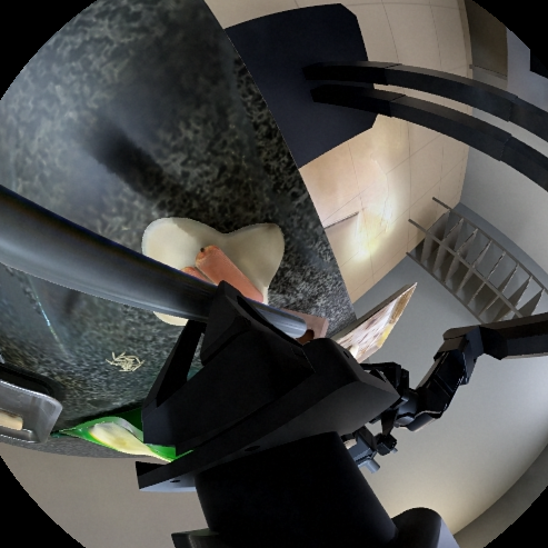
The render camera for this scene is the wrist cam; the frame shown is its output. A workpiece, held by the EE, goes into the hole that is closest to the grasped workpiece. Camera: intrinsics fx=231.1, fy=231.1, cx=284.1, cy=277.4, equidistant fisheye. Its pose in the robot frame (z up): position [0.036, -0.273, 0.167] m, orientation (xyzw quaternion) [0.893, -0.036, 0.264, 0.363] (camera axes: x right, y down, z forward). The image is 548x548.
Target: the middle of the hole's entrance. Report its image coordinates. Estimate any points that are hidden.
(304, 334)
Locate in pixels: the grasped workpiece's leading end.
(297, 327)
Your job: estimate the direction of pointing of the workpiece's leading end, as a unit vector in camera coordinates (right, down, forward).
[0.42, 0.28, 0.86]
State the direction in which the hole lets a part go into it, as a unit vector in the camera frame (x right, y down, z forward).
[0.34, 0.49, 0.80]
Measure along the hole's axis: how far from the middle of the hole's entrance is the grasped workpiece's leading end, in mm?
Hard to tell from this far: roughly 37 to 68 mm. A closer look would help.
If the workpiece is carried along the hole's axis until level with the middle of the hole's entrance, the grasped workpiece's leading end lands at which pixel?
(306, 336)
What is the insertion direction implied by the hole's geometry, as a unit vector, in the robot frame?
[0.52, -0.85, 0.00]
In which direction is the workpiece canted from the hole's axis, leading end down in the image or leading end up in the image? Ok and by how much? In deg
12° up
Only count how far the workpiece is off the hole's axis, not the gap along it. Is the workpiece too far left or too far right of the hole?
right
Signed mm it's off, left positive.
-2 mm
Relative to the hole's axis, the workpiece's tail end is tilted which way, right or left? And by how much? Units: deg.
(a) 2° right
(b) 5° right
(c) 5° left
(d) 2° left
c
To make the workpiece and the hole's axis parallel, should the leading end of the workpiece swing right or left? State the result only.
Left
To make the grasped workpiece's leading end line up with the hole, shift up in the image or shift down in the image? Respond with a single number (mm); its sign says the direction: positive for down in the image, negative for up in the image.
-3
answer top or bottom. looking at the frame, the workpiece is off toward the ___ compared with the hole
bottom
